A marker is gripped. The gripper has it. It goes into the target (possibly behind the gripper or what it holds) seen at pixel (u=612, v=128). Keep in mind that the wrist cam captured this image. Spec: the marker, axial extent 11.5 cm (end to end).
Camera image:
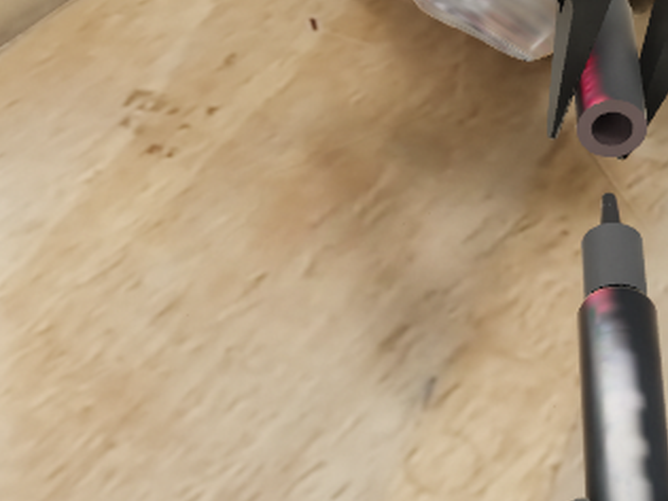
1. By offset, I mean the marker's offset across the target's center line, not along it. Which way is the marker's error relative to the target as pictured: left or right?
Left
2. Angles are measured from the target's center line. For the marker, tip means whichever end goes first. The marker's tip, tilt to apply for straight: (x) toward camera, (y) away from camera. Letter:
y
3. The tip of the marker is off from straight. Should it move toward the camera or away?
away
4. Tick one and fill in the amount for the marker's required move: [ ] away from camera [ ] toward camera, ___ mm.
Away from camera, 7.1 mm
